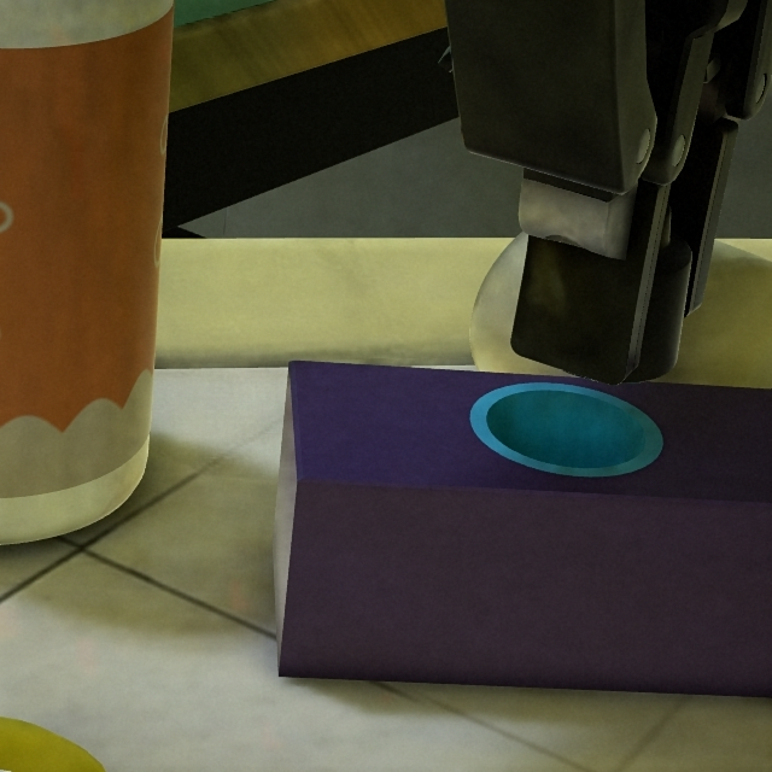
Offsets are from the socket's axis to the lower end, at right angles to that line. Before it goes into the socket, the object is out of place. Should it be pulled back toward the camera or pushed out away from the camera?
Pushed out

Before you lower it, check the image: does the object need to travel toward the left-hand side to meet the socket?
Yes

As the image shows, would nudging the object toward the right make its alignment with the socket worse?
Yes

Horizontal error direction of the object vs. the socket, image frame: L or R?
R
